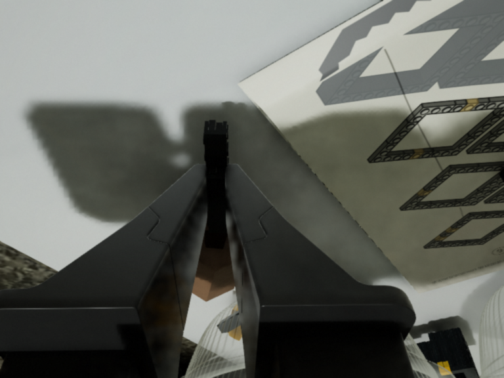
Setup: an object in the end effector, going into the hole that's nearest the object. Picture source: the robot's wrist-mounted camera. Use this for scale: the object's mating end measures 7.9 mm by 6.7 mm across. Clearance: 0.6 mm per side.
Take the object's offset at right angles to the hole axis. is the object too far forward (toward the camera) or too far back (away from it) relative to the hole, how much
too far back, 1.7 mm
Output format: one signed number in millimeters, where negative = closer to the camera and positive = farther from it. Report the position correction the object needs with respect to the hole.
-1.7
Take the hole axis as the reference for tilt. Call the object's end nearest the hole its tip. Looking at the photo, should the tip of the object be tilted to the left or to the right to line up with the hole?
To the left.
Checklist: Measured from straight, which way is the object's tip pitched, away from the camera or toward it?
The tip is pitched 3° toward the camera.
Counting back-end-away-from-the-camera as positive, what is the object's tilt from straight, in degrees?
3 degrees
